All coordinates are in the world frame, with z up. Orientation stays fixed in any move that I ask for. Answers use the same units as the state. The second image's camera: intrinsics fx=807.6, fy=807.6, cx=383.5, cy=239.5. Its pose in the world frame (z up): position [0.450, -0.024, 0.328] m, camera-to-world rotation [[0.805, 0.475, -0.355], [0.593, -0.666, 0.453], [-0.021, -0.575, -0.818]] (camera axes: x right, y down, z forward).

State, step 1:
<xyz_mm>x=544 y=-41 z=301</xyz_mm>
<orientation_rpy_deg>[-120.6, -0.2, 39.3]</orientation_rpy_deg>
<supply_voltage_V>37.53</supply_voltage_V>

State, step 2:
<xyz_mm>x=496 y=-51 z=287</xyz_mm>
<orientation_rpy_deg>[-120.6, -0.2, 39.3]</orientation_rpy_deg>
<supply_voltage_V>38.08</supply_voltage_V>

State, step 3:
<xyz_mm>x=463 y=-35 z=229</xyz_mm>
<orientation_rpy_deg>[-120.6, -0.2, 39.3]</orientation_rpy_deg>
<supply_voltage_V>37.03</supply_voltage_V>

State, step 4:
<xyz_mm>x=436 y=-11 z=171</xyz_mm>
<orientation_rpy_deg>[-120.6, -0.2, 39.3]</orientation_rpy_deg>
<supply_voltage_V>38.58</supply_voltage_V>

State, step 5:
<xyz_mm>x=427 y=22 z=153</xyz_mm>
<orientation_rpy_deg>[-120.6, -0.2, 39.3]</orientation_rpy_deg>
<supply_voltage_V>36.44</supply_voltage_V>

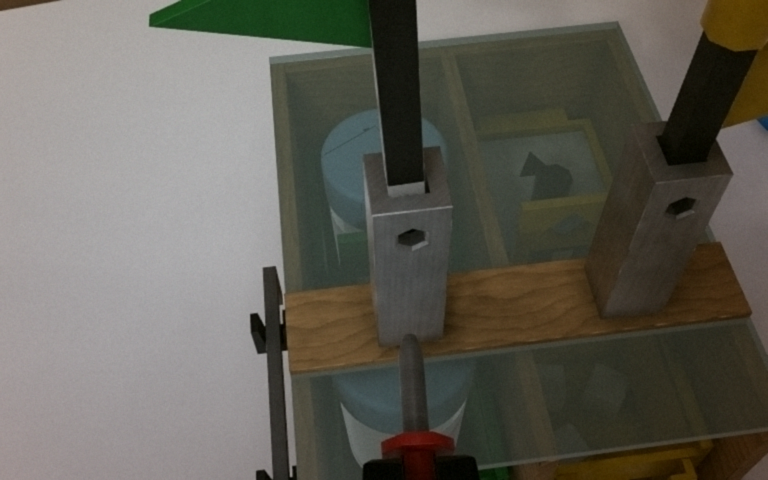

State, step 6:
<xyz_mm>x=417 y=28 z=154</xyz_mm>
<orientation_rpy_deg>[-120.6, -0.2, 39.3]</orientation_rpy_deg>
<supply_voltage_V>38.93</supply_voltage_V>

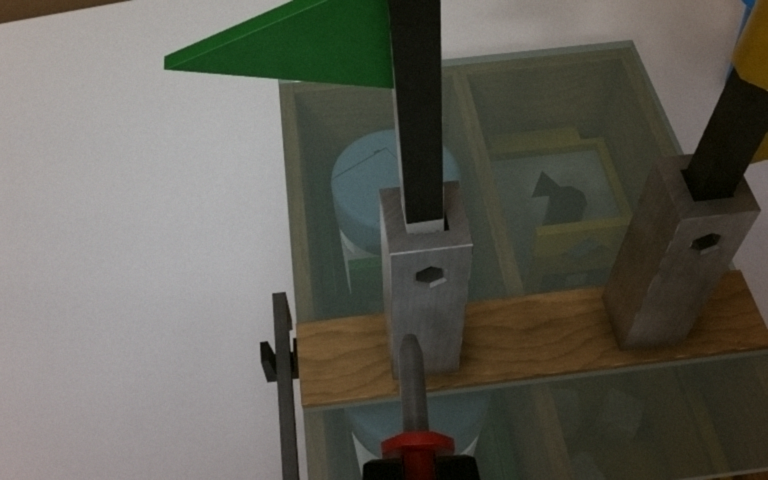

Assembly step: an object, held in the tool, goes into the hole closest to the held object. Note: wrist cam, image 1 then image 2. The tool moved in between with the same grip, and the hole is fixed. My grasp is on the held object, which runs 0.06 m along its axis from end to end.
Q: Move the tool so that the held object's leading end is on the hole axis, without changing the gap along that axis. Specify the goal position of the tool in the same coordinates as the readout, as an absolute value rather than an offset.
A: x=422 y=33 z=159

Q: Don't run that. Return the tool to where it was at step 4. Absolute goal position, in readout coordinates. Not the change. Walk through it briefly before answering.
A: Now at x=417 y=28 z=154
Move by x=19 y=-39 z=17
x: 417 + 19 = 436
y: 28 - 39 = -11
z: 154 + 17 = 171
So: x=436 y=-11 z=171

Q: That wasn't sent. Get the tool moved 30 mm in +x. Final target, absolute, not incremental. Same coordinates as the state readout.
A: x=447 y=28 z=154
